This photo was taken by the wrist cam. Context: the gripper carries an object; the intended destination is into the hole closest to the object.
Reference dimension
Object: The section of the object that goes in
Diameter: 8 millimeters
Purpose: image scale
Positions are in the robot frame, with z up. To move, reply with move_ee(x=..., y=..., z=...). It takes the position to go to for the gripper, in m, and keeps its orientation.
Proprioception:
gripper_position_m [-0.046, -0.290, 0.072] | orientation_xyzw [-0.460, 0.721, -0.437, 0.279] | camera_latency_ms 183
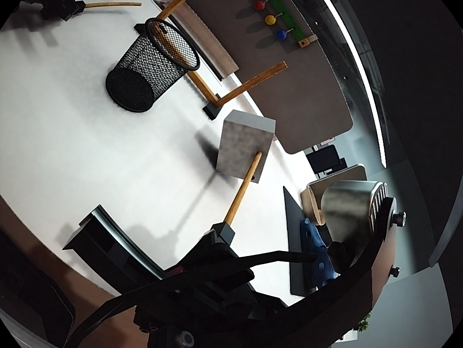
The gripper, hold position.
move_ee(x=-0.046, y=-0.290, z=0.072)

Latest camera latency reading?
183 ms
